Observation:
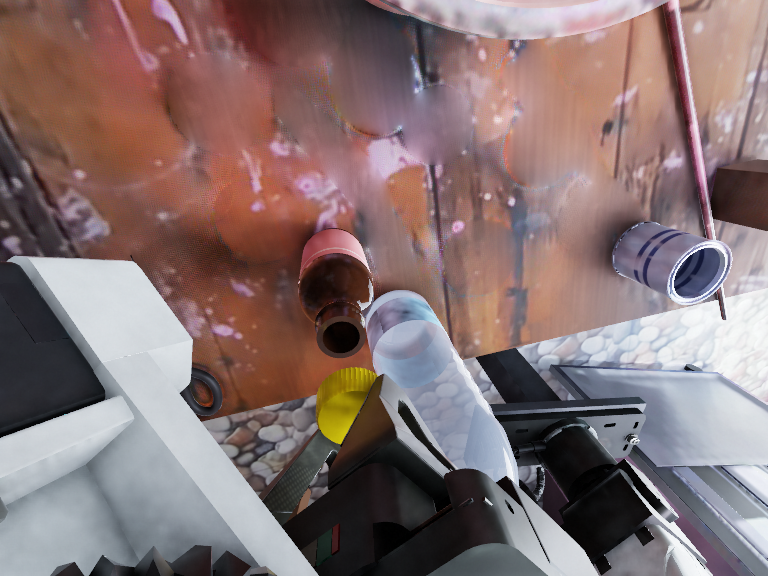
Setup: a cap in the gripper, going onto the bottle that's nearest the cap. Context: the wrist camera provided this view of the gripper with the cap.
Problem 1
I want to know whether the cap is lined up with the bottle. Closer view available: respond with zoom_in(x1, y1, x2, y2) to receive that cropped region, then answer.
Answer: zoom_in(280, 300, 430, 450)
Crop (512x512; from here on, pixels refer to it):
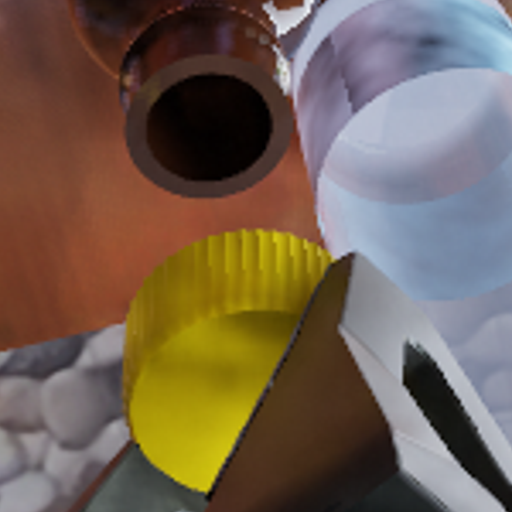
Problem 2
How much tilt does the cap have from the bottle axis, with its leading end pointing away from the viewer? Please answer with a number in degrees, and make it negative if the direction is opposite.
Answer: 0
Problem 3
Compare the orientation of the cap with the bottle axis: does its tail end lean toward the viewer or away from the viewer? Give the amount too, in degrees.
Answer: 0 deg
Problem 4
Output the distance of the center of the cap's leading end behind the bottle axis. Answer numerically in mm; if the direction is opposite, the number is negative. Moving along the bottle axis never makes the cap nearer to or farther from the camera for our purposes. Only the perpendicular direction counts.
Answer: 10
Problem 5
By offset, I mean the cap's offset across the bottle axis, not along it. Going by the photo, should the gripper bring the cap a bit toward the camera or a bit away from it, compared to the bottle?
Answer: A bit toward the camera, 10 mm.
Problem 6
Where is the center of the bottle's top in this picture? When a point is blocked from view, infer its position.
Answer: (209, 128)
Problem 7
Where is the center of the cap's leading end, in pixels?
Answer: (246, 328)
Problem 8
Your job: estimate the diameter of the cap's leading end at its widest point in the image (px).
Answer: 241
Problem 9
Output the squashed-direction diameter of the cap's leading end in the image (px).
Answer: 190
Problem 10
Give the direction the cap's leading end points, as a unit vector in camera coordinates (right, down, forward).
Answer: [-0.13, -0.40, 0.91]
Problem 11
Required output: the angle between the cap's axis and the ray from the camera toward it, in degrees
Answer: 40
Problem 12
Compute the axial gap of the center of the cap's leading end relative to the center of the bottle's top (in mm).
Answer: 34
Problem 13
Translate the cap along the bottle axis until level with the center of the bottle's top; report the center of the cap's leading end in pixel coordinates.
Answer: (229, 183)
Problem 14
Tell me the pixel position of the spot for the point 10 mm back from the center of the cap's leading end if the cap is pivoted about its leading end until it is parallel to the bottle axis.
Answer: (253, 382)
